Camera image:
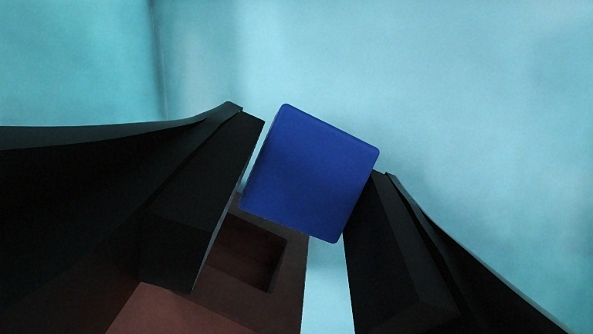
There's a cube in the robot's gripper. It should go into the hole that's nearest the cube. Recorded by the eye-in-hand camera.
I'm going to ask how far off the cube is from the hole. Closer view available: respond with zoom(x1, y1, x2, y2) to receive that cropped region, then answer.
zoom(70, 24, 380, 334)
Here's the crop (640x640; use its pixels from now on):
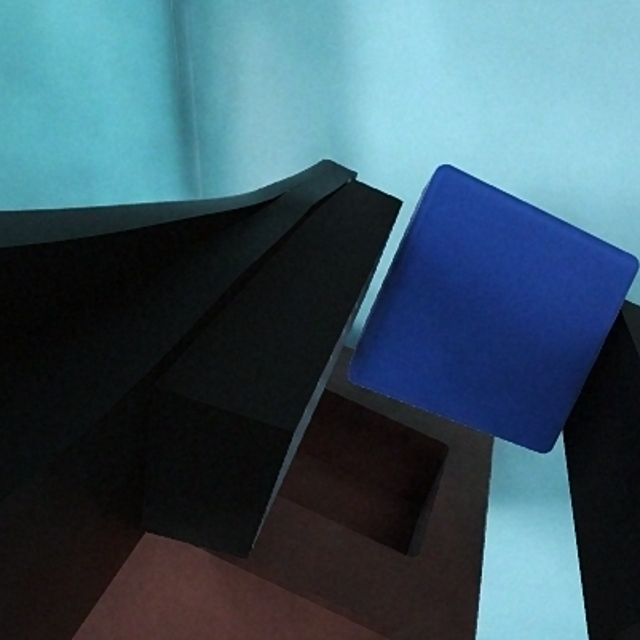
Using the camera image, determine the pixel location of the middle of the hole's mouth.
(350, 451)
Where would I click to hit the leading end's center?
(441, 385)
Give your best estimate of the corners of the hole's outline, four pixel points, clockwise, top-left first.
(201, 459), (307, 380), (450, 446), (417, 560)
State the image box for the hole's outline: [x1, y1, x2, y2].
[201, 380, 450, 560]
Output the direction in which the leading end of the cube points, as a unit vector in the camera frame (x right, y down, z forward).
[-0.41, 0.91, 0.07]
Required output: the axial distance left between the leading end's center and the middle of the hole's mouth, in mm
20.7
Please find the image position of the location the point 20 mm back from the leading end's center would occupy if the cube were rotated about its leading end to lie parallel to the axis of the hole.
(485, 287)
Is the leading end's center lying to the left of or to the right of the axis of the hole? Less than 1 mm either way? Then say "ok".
Right
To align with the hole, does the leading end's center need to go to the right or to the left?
Left
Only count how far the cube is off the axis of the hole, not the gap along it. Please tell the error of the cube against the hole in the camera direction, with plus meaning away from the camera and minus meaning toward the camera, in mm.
-2.2 mm
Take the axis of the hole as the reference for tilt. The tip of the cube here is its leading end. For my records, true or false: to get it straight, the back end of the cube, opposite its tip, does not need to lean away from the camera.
True
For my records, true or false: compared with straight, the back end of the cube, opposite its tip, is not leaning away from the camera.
False
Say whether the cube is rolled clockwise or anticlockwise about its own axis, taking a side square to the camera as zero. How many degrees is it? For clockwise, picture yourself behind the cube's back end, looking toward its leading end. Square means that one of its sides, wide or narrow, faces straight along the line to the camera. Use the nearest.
12.8 deg anticlockwise
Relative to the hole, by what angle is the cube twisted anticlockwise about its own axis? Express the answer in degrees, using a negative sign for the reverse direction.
12.8
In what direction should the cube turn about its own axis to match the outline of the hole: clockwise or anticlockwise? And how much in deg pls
12.8 deg clockwise
